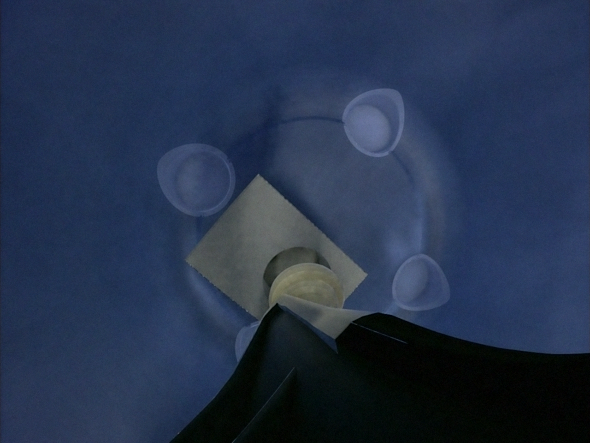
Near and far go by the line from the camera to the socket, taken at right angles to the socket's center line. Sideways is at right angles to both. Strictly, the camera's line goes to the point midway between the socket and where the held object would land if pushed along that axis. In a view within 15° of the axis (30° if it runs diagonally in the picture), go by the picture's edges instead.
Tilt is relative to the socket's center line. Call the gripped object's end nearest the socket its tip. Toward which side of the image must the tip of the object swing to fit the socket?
Left

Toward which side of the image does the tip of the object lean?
Right

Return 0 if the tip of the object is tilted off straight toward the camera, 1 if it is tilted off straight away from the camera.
0

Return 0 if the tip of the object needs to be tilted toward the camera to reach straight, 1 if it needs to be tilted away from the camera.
1

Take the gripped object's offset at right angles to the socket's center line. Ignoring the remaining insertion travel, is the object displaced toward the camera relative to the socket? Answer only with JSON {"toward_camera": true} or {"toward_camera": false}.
{"toward_camera": true}

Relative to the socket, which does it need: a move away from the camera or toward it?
away
